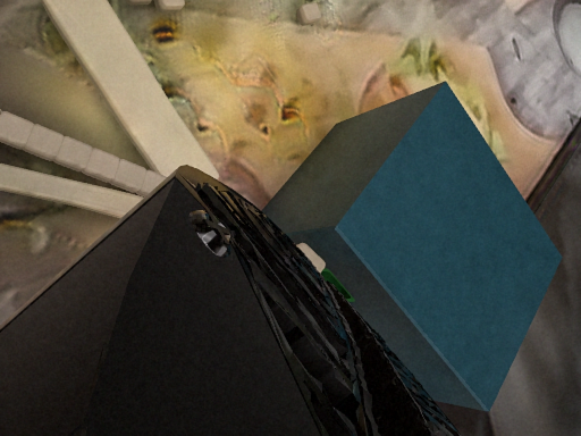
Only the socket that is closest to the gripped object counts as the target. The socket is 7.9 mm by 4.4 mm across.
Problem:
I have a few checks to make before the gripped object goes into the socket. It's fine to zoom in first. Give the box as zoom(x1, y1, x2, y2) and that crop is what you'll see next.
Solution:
zoom(240, 170, 420, 350)
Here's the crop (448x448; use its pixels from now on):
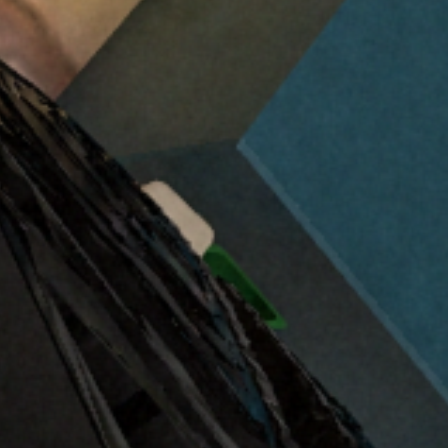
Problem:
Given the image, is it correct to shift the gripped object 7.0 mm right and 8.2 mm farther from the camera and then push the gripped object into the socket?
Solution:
No. Tilt the gripped object's rear end 3° closer to the camera, pivoting on its leading end. Turn it 11° clockwise, as seen from its rear end. Then make that move, and slide it straight in.
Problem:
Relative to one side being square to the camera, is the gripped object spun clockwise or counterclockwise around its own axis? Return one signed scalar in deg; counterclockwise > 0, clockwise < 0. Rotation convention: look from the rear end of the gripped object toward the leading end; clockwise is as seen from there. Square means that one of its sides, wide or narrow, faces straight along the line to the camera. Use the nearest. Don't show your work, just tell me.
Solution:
-14
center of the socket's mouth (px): (234, 286)
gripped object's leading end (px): (181, 207)
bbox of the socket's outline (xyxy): [189, 252, 280, 320]
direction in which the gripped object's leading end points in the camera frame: [0.59, -0.70, 0.41]
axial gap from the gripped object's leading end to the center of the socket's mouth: 1.2 mm
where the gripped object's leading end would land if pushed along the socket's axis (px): (189, 196)
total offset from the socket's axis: 10.8 mm
